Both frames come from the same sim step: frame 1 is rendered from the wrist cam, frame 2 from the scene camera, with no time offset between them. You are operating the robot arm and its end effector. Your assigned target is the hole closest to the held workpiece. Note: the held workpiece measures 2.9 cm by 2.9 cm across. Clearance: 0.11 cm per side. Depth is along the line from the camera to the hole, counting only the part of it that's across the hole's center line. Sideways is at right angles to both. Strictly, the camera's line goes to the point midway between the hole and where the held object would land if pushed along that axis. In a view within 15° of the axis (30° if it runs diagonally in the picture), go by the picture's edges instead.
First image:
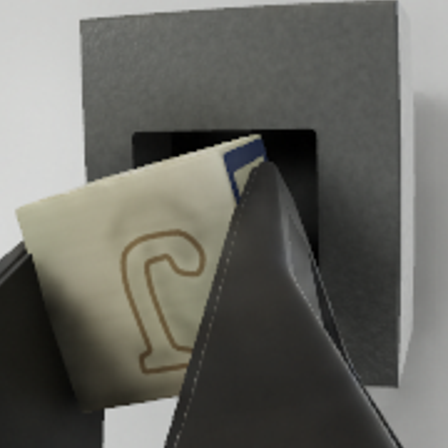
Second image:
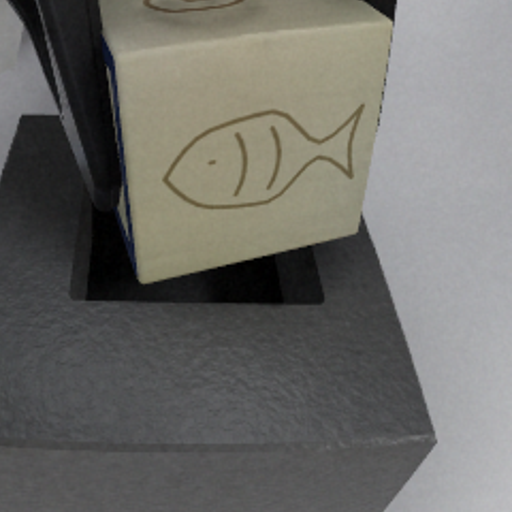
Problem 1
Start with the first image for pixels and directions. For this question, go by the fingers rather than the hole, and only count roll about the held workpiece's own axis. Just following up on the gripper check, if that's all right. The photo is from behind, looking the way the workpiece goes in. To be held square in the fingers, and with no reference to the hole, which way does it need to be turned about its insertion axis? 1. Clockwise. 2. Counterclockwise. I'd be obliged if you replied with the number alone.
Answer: 1
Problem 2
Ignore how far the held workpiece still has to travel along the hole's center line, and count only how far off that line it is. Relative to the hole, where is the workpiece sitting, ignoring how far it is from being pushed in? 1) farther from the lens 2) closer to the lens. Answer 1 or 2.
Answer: 1
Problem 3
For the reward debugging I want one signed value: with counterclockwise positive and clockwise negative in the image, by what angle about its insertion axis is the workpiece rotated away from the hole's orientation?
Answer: 14.7°
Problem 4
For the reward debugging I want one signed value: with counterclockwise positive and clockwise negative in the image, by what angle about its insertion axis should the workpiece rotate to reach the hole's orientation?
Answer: -14.7°
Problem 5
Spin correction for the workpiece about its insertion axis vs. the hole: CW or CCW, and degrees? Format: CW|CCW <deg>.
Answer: CW 14.7
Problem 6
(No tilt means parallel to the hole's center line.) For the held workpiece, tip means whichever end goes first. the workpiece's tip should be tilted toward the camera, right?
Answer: yes
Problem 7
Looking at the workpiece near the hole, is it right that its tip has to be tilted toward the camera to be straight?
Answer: Yes
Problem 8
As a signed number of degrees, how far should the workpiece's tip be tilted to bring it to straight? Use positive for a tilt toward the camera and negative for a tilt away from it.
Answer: +4.4°
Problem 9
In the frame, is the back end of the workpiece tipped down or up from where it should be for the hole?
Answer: down
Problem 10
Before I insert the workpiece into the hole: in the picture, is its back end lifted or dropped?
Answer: Dropped
